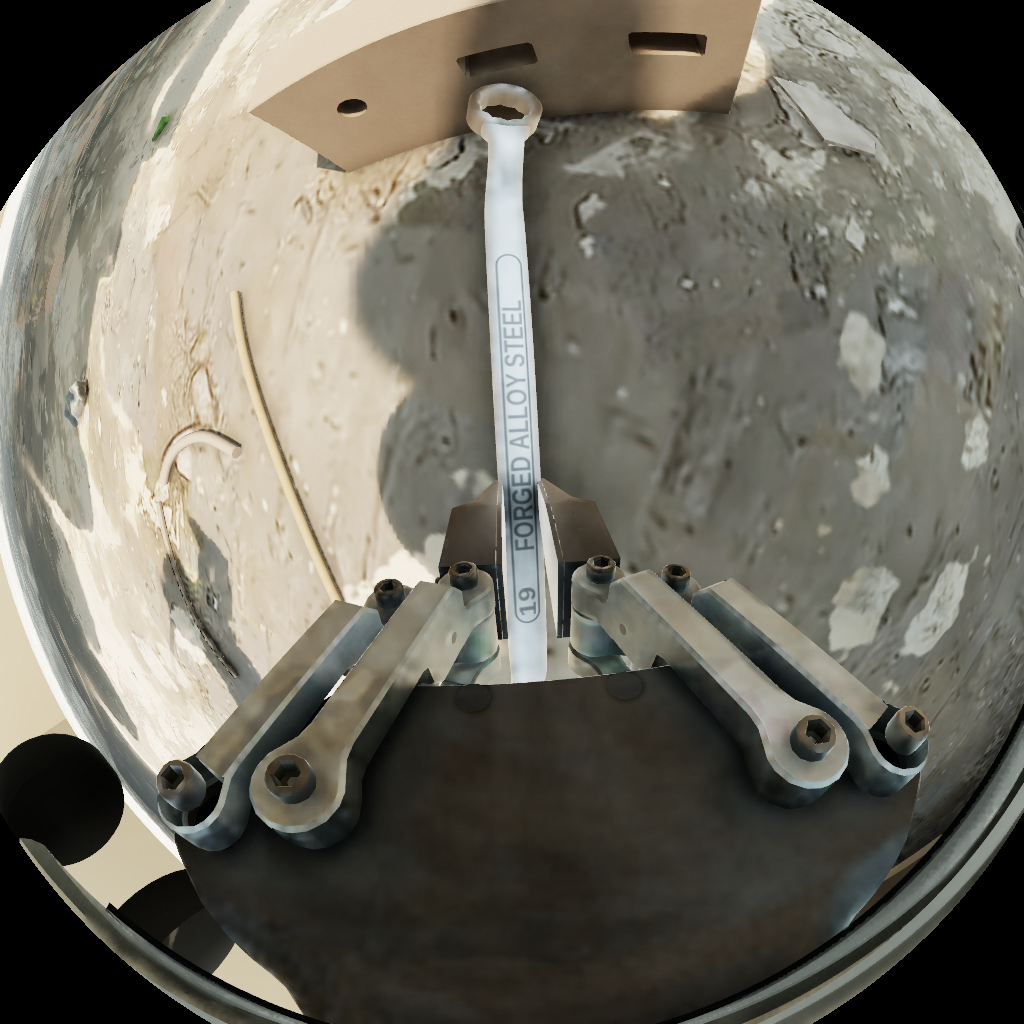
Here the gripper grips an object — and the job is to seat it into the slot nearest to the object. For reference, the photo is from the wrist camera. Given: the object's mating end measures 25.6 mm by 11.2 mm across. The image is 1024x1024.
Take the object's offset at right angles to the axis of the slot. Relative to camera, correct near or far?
Near

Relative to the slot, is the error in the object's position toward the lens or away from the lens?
Away from the lens

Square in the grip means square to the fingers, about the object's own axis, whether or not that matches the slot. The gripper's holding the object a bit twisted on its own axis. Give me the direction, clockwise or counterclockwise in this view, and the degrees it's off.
Clockwise, 10°

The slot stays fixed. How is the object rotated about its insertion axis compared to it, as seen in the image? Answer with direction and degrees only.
clockwise 25 degrees

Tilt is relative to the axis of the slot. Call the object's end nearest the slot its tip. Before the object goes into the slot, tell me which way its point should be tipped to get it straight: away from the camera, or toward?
Toward

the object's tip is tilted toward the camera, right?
no

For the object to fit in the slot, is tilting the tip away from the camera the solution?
No

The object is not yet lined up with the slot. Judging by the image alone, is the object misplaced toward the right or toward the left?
Toward the right
